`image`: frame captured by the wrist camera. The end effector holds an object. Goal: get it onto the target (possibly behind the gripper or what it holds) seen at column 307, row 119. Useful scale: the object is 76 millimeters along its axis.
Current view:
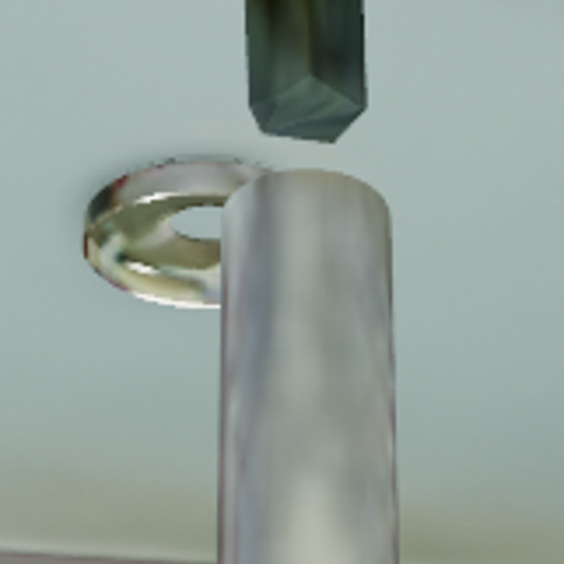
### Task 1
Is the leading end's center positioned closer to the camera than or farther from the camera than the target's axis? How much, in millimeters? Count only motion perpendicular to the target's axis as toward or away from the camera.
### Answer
Closer, 2.1 mm
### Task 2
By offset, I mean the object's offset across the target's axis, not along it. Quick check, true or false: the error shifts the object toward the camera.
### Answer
True
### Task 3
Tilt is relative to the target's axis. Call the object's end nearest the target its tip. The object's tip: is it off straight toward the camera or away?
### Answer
Away, by 8.2°.
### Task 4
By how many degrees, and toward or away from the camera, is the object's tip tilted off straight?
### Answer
8.2 degrees, away from the camera.
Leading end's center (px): (306, 221)
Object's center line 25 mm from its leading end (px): (307, 531)
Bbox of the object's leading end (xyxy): [221, 168, 390, 270]
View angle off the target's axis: 59.8°
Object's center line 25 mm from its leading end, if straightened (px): (307, 550)
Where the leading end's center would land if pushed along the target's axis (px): (305, 104)
